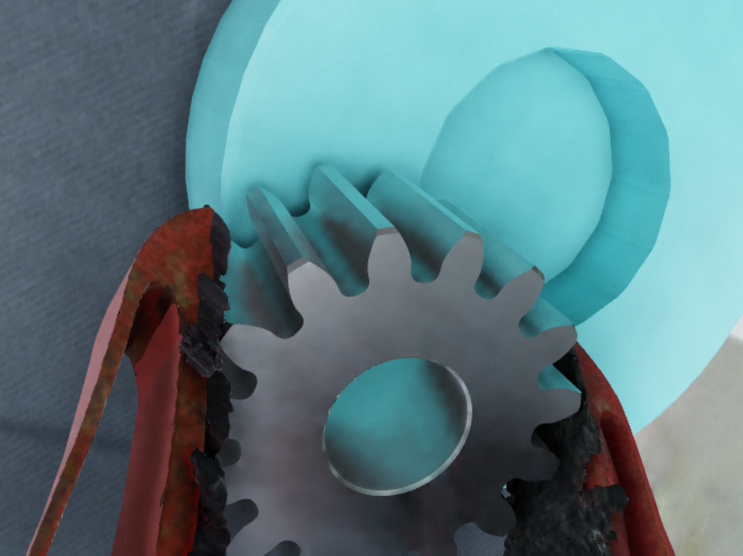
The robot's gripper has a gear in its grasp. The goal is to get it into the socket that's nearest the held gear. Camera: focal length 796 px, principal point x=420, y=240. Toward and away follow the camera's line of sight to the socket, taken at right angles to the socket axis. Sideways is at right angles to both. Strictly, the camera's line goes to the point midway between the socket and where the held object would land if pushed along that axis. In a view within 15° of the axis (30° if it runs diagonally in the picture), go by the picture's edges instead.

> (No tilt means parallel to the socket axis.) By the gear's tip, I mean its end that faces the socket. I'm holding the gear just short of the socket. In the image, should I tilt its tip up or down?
Down

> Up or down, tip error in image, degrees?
Up 5°

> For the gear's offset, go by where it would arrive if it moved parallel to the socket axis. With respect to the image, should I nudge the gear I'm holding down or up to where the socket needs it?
up

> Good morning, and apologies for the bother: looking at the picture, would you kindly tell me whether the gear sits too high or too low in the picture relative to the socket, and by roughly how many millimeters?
Too low, by 30.7 mm

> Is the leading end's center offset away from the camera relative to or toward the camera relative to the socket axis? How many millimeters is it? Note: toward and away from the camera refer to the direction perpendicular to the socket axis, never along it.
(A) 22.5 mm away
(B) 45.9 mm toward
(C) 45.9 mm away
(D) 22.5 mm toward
D

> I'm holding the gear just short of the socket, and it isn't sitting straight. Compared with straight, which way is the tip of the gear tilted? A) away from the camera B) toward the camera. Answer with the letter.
A

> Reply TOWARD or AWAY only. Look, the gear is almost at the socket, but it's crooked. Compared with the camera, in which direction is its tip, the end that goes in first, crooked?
AWAY

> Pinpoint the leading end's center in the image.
x=337, y=324

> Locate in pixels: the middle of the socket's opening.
x=553, y=198

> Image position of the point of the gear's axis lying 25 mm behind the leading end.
x=398, y=426

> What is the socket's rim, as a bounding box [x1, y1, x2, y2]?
[418, 47, 670, 337]

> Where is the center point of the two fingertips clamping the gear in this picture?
x=378, y=304

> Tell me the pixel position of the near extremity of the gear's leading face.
x=191, y=246

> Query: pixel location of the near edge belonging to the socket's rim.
x=445, y=118

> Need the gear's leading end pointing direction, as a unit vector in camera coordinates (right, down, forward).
[-0.34, -0.32, 0.89]

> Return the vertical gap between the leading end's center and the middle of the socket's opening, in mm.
6.4 mm

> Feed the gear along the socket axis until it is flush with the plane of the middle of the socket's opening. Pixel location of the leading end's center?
x=322, y=307

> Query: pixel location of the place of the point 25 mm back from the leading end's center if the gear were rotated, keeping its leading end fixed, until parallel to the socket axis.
x=415, y=412

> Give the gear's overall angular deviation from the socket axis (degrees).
5°
